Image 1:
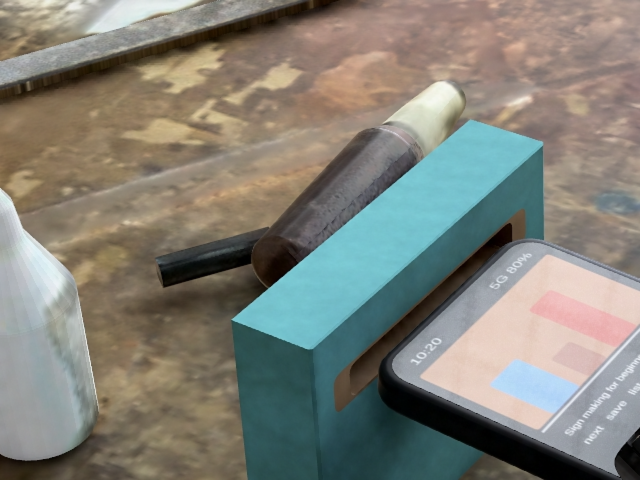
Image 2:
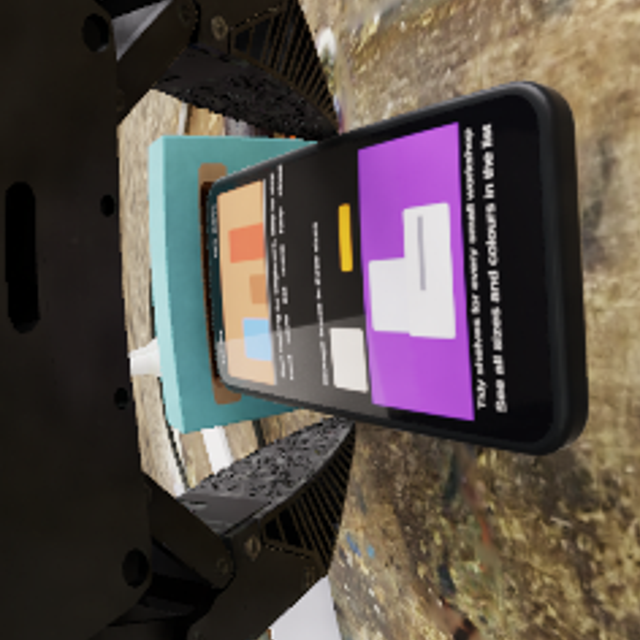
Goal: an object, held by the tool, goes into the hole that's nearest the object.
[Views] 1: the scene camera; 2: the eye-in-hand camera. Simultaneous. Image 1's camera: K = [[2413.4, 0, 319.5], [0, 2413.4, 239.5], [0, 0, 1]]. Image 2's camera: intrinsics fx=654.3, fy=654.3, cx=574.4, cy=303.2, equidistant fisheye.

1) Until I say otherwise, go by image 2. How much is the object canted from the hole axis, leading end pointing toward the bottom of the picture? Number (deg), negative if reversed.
1
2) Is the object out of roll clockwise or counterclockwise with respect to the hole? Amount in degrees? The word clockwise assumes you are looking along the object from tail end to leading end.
1° clockwise
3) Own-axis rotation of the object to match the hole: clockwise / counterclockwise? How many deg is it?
1° counterclockwise
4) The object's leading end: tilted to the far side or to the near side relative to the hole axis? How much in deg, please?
5° to the near side
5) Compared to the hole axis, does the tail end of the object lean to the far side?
yes
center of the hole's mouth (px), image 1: [434, 305]
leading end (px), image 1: [443, 310]
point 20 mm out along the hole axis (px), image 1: [494, 327]
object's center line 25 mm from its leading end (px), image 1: [519, 343]
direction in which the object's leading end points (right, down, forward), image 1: [-0.82, -0.35, 0.45]
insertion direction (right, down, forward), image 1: [-0.81, -0.29, 0.51]
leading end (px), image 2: [219, 285]
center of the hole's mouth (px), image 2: [216, 284]
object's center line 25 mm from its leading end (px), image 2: [246, 284]
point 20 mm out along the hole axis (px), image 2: [233, 284]
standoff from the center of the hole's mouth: 3.4 mm
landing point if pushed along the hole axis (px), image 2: [217, 285]
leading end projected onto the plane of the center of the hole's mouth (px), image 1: [433, 306]
